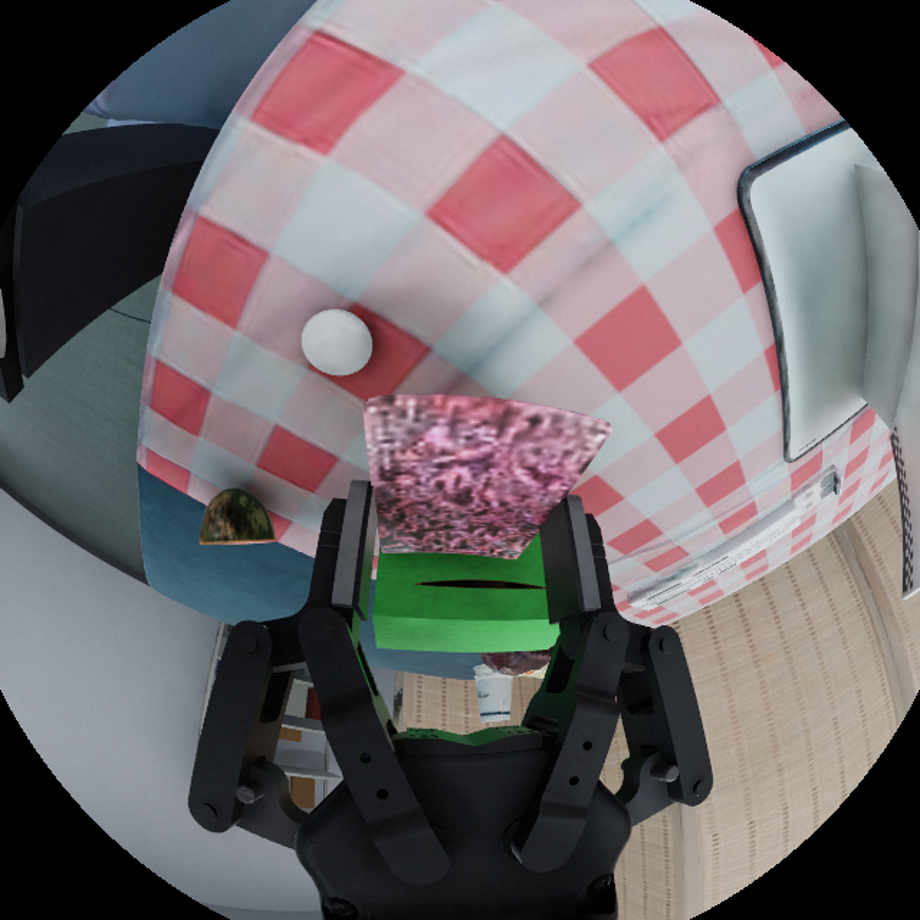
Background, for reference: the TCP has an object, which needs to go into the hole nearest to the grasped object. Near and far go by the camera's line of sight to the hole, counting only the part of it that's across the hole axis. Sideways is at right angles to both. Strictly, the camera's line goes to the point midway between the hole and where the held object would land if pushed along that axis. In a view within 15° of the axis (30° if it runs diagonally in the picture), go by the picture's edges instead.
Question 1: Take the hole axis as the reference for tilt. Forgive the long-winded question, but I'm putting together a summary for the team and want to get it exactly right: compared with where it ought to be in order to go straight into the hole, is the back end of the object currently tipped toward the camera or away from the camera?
Toward
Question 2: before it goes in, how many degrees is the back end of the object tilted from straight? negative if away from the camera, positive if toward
+8°
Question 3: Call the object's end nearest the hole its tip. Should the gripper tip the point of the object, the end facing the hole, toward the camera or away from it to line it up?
Toward the camera
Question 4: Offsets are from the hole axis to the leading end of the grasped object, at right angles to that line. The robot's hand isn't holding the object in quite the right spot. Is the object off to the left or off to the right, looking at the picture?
It's off to the left.
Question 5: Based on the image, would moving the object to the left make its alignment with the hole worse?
Yes
